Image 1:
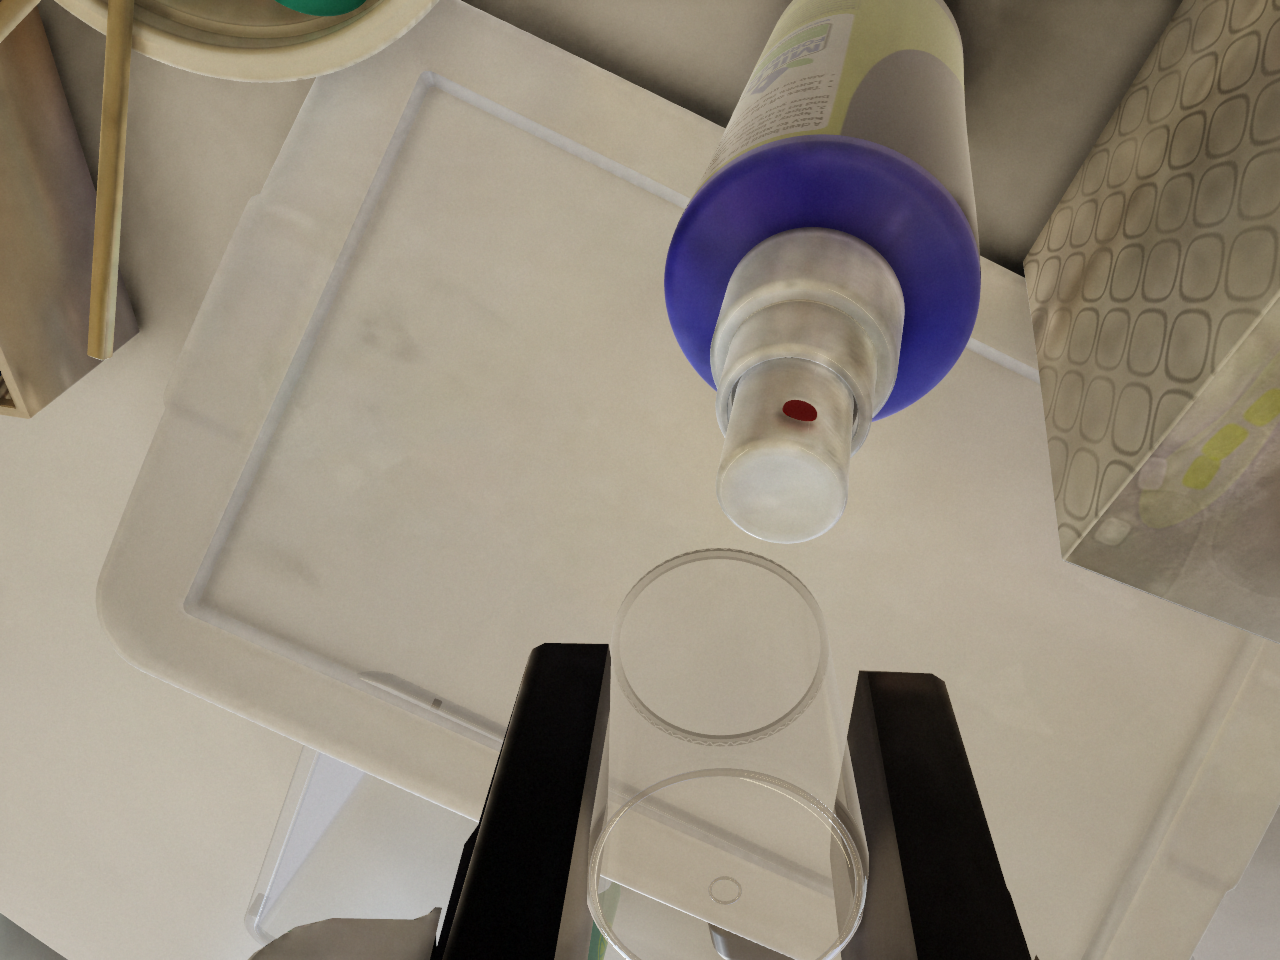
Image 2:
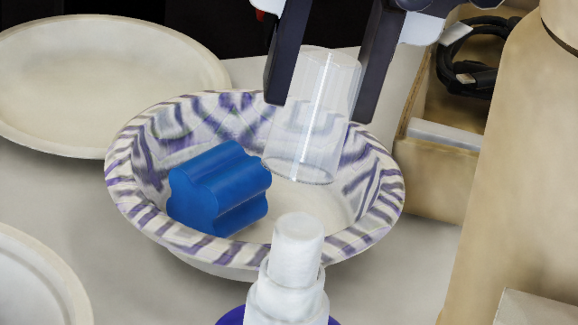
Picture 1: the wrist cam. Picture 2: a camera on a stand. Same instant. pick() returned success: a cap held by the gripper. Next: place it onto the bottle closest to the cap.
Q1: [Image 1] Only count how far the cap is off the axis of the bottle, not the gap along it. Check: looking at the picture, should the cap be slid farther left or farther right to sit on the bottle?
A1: Farther right
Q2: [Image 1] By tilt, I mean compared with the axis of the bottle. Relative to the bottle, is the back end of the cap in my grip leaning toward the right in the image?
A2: Yes
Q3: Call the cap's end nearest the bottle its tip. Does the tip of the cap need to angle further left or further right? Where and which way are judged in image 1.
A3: Further right
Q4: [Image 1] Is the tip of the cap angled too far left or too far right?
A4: Too far left
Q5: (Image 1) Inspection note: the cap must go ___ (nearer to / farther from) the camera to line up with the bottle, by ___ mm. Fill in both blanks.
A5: Nearer to, 3.7 mm
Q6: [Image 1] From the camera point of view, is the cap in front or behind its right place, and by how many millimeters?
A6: Behind, 3.7 mm
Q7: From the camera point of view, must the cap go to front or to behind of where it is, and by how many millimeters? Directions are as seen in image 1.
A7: To front, 3.7 mm
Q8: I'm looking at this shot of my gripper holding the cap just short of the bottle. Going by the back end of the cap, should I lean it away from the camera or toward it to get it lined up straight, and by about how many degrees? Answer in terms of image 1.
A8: Away from the camera, 19°
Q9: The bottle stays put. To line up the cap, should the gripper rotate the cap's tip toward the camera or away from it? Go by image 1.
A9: Rotate the tip 19° toward the camera.
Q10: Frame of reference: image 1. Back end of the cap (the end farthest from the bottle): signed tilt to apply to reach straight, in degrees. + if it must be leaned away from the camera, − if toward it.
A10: 19°
